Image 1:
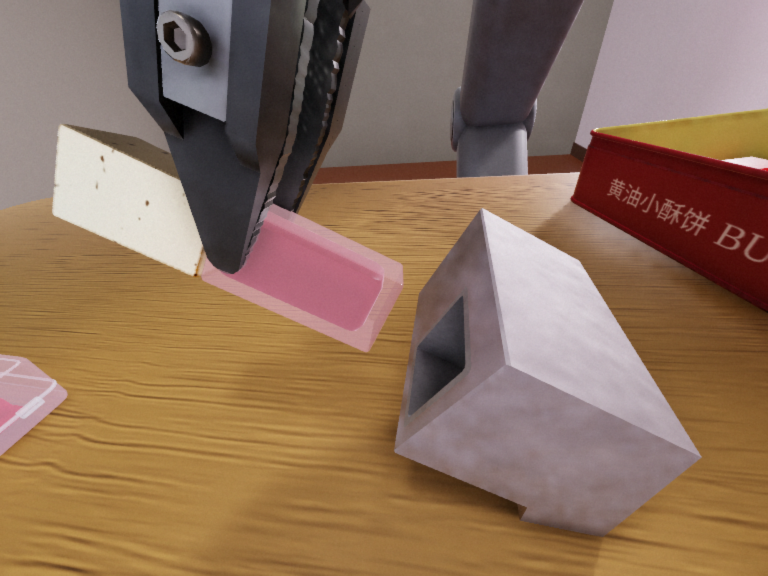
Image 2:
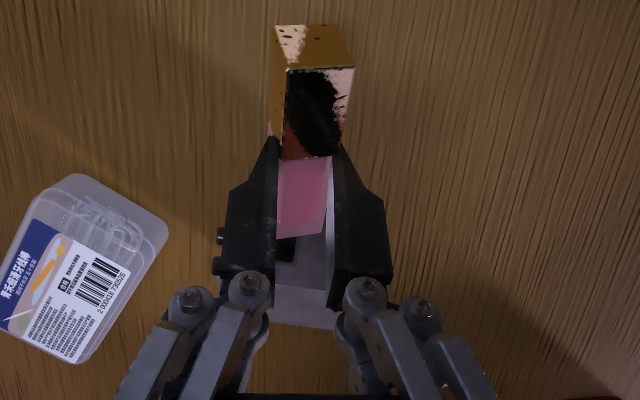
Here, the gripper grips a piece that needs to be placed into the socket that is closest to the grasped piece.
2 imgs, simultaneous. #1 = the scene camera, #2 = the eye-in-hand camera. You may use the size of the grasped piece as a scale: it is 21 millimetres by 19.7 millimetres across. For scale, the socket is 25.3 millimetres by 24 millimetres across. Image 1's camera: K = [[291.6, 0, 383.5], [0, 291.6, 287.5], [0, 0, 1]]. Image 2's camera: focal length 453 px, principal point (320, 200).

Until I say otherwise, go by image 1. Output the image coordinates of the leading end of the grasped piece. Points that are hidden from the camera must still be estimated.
(387, 306)

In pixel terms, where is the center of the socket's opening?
(435, 355)

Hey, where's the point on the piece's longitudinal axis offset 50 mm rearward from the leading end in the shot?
(214, 226)

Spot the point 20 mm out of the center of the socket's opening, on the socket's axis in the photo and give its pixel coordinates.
(365, 322)

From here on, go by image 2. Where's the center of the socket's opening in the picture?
(269, 233)

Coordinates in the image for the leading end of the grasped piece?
(292, 216)

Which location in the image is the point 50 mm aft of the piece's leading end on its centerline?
(303, 127)

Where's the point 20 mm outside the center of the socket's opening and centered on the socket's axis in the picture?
(270, 207)

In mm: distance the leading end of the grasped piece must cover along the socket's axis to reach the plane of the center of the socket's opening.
15.7 mm

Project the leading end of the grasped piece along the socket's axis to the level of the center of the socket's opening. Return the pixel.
(290, 236)

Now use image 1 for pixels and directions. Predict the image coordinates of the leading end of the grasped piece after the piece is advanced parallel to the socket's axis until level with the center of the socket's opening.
(437, 330)

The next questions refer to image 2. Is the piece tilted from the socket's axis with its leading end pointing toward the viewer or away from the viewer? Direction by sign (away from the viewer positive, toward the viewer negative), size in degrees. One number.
-1

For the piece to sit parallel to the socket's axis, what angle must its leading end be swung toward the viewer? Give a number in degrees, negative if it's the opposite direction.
-1

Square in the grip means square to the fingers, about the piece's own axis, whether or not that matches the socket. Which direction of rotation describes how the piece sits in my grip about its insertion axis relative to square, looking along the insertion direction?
Counterclockwise

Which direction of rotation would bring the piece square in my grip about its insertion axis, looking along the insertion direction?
Clockwise

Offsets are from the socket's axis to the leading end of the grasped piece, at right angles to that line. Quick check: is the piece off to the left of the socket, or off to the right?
It's off to the right.

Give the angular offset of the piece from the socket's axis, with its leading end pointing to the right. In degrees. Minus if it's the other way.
0

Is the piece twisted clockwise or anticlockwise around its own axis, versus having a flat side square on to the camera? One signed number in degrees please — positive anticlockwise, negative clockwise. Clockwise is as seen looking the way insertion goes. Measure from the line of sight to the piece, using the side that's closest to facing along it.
18

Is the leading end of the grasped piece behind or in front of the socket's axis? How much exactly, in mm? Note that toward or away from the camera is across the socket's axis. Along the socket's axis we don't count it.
in front, 0.5 mm

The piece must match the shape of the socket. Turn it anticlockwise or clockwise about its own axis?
clockwise

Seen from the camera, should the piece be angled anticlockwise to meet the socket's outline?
No
